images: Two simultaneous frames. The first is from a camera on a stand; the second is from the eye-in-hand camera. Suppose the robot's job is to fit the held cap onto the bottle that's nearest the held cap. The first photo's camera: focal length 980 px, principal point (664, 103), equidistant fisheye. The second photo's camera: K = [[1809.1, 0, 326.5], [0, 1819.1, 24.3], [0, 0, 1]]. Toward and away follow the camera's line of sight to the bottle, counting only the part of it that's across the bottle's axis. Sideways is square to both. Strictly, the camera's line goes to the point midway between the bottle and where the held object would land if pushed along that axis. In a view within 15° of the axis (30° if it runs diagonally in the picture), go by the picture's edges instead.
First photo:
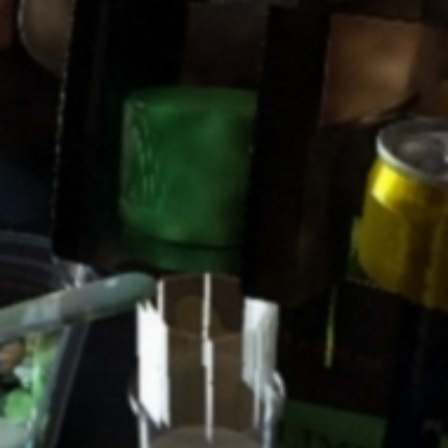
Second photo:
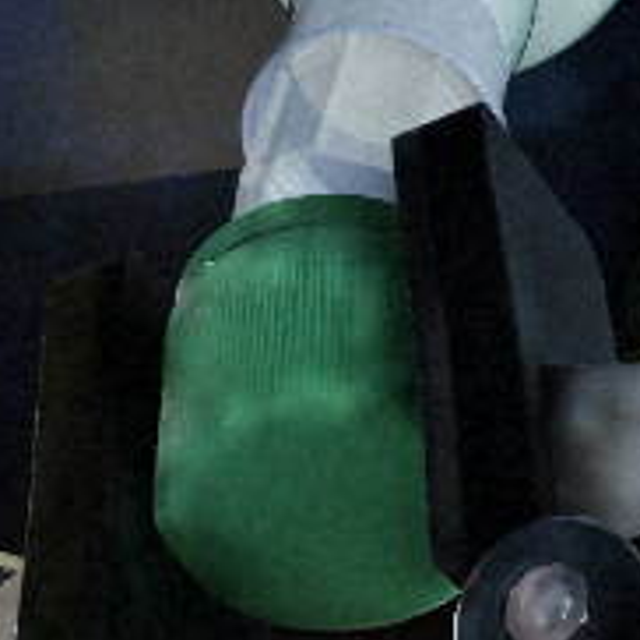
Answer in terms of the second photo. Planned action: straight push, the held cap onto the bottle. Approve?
Not yet. Tilt the held cap's tail end 10° left and 2° towards the camera, pivoting on its leading end. Then slide it straight on.
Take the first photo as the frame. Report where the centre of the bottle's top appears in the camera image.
(208, 304)
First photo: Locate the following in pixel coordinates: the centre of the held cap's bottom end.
(208, 246)
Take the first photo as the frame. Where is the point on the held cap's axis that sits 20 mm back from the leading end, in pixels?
(213, 105)
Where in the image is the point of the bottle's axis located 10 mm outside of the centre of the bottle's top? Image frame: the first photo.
(211, 242)
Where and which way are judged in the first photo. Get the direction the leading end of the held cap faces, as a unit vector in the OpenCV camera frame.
[-0.12, 0.99, 0.11]
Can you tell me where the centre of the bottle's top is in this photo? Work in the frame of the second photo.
(344, 242)
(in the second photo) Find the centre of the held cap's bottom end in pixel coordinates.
(333, 312)
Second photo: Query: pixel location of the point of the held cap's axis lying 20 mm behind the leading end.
(331, 514)
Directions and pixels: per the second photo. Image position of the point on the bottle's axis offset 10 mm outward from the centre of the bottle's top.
(323, 319)
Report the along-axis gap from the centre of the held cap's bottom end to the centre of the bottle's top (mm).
9.1 mm
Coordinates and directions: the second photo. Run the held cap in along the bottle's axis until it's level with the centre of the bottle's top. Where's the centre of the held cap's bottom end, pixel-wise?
(351, 242)
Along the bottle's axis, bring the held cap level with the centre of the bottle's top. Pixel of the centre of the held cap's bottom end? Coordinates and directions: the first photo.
(205, 302)
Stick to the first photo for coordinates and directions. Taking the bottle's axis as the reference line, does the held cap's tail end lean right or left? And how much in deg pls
left, 2°
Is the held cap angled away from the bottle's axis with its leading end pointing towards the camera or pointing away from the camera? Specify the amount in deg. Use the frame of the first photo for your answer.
towards, 10°
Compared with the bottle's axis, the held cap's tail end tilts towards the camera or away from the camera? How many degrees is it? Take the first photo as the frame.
away, 10°
